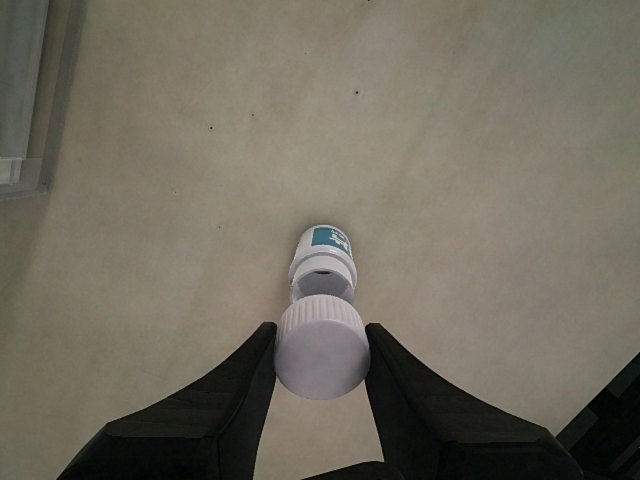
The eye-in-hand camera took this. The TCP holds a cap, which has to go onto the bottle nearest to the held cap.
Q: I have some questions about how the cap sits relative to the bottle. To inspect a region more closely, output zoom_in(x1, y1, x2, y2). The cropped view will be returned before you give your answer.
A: zoom_in(230, 230, 390, 390)
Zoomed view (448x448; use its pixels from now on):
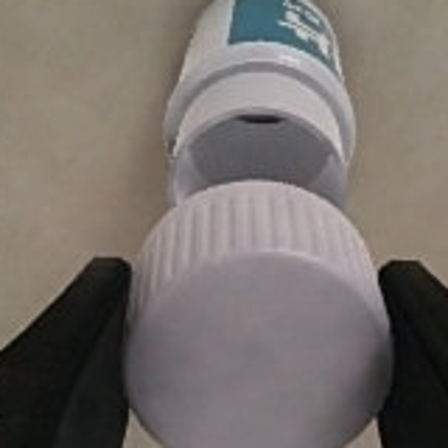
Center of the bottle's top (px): [257, 190]
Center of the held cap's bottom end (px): [252, 287]
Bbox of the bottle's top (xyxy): [167, 107, 347, 268]
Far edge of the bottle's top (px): [254, 269]
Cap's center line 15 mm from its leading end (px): [257, 355]
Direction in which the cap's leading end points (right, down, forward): [-0.04, -0.28, 0.96]
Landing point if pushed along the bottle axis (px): [255, 217]
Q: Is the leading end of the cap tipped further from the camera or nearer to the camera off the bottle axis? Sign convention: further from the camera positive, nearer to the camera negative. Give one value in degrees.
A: 1
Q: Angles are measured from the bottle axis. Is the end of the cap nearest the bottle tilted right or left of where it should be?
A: left
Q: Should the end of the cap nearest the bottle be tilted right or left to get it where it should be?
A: right
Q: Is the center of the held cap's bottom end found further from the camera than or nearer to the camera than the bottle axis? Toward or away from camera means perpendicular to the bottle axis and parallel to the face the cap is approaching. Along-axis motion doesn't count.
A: Further
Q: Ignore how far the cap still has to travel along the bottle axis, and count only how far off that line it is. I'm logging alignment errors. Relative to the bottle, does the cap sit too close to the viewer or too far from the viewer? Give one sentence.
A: It sits too far from the viewer.
